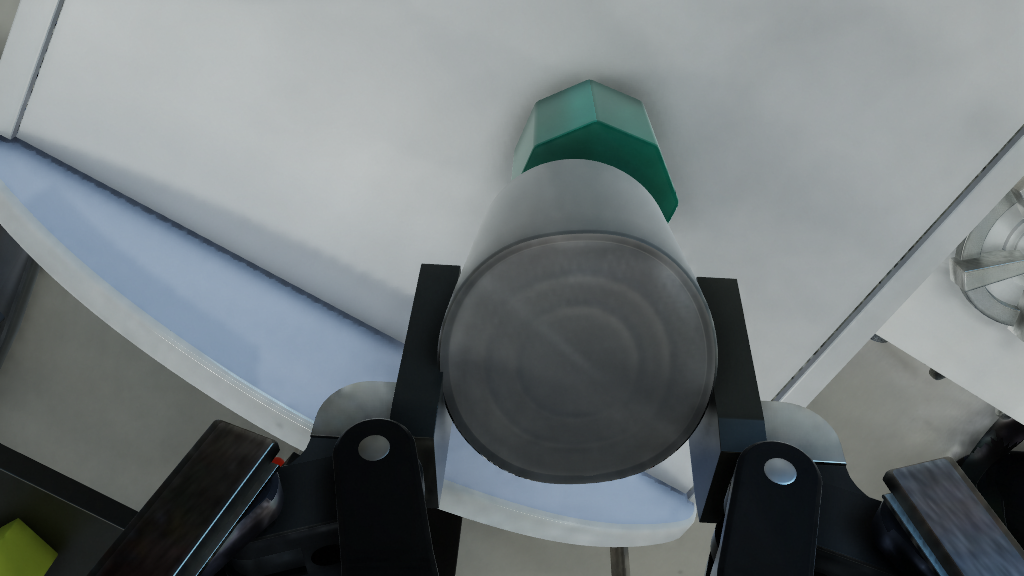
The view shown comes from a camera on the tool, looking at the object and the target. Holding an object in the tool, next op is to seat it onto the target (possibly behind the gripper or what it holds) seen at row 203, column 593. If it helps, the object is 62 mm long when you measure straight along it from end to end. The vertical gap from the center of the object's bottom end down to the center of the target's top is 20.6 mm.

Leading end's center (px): x=573, y=254
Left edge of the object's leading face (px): x=477, y=263
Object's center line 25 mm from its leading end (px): x=574, y=290
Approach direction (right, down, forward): [0.03, -0.45, 0.89]
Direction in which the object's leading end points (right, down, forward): [0.06, -0.32, 0.95]
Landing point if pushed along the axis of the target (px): x=570, y=218
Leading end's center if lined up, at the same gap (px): x=598, y=238
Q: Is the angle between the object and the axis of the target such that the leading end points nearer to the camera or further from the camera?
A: Further
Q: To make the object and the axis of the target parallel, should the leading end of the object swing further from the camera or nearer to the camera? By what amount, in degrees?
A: Nearer, 8.5°
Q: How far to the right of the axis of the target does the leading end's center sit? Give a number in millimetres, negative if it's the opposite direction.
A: -5.8
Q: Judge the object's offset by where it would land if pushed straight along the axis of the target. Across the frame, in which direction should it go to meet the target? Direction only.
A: right
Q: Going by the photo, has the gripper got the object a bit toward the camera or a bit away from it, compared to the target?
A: A bit away from the camera, 3.3 mm.
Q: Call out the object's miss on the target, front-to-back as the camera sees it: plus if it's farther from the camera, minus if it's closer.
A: +3.3 mm
